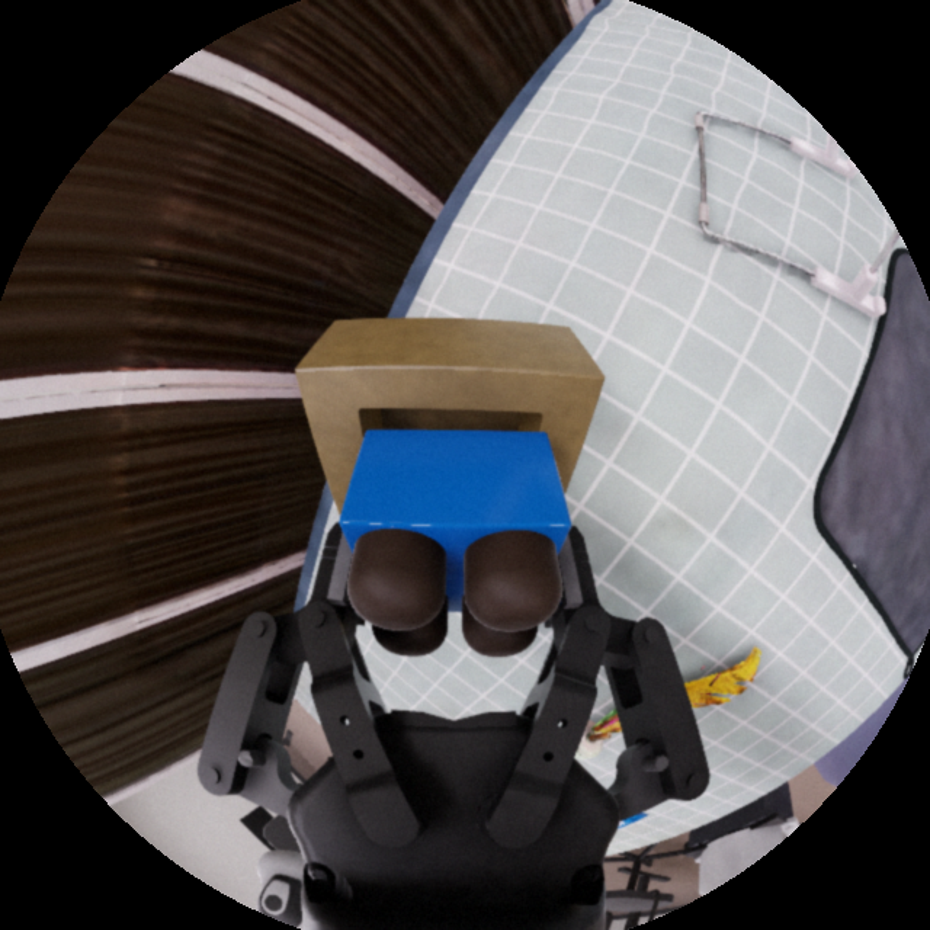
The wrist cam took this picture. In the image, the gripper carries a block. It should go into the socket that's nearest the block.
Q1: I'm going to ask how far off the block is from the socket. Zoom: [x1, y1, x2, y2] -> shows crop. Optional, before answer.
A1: [230, 250, 610, 630]
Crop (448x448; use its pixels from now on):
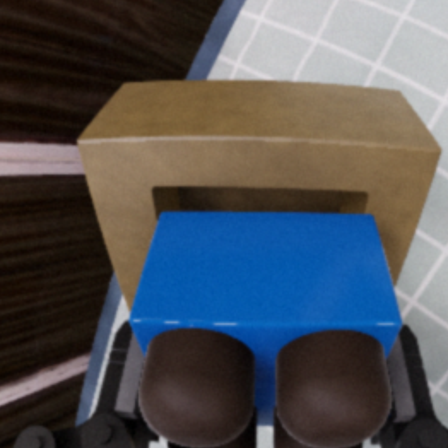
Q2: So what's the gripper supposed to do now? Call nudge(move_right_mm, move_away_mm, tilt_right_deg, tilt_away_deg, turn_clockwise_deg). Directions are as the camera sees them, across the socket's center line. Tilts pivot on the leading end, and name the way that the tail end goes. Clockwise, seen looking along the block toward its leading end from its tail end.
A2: nudge(-2.8, -4.1, 0, -1, 1)
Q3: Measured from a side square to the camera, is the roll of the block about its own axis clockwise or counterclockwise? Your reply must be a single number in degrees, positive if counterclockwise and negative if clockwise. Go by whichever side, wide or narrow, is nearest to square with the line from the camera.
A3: 0
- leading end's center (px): (266, 284)
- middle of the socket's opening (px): (258, 265)
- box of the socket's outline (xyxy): [150, 186, 369, 322]
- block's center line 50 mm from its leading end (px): (265, 428)
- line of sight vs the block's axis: 49 deg
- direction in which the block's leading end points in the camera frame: [-0.01, -0.70, 0.71]
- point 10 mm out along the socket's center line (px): (257, 288)
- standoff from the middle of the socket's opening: 4.5 mm
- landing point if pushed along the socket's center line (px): (266, 274)
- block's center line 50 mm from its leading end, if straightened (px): (266, 427)
